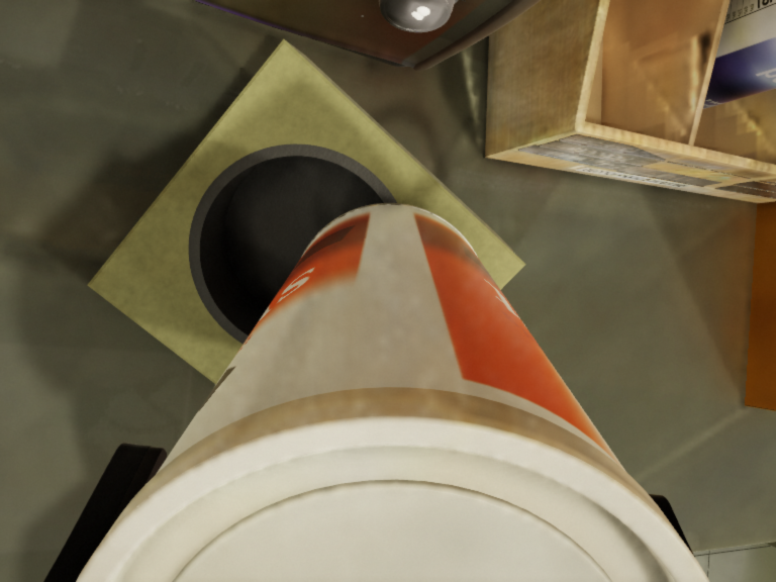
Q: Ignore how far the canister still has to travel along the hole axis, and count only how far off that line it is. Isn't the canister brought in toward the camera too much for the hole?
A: No
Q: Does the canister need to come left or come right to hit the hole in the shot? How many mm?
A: Left, 37 mm
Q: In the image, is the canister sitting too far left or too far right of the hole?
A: Right
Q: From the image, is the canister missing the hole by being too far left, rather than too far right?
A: No
